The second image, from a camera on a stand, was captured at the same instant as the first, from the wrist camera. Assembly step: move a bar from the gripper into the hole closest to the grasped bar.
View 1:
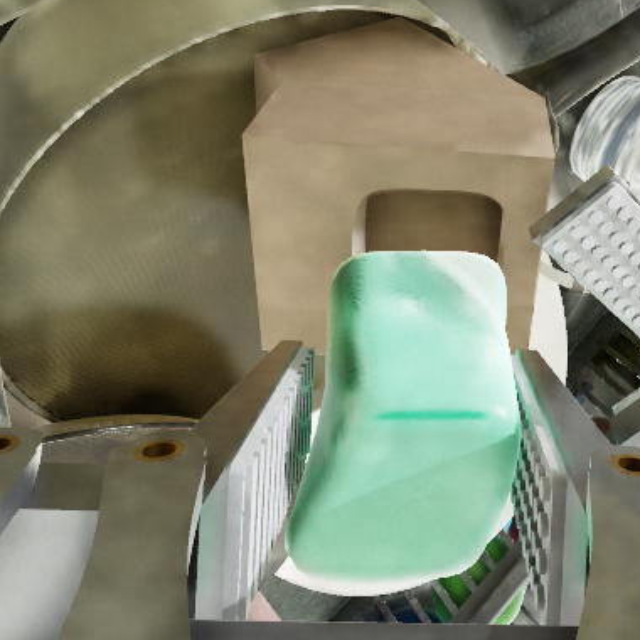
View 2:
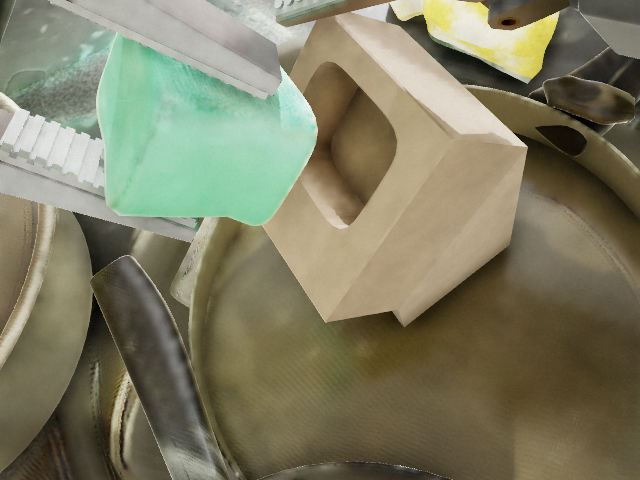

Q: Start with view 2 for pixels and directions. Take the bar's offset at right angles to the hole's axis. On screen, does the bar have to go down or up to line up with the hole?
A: Down

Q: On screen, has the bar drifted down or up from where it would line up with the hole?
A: Up

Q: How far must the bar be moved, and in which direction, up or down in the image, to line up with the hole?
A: 0.9 mm down

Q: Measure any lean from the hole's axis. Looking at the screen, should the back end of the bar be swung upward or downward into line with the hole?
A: downward

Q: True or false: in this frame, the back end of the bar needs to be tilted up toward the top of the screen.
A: False

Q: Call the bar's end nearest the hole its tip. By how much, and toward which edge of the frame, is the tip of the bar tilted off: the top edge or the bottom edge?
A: 5° toward the bottom edge

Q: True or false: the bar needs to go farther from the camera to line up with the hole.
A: False

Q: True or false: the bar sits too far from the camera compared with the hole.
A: True
